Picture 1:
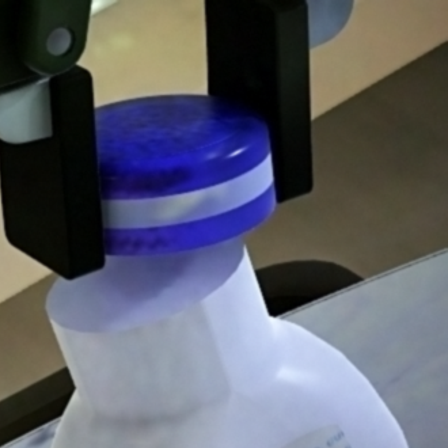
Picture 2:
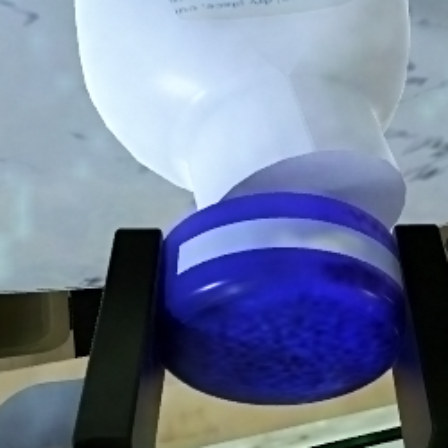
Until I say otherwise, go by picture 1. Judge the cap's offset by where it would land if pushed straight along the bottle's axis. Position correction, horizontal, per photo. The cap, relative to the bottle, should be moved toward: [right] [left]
Left
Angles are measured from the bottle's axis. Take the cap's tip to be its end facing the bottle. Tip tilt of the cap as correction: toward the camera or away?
As correction, the tip should be tilted 5° away from the camera.
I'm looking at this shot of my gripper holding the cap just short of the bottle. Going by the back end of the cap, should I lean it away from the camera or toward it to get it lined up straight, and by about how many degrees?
Toward the camera, 5°
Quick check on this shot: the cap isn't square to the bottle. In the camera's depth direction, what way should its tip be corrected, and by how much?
Away from the camera, 5°
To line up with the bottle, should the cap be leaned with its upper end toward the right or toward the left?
Its upper end should be leaned toward the left.
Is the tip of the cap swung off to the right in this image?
No.
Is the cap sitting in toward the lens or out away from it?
out
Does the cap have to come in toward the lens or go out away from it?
in
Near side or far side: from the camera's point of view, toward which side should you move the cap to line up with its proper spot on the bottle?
Near side
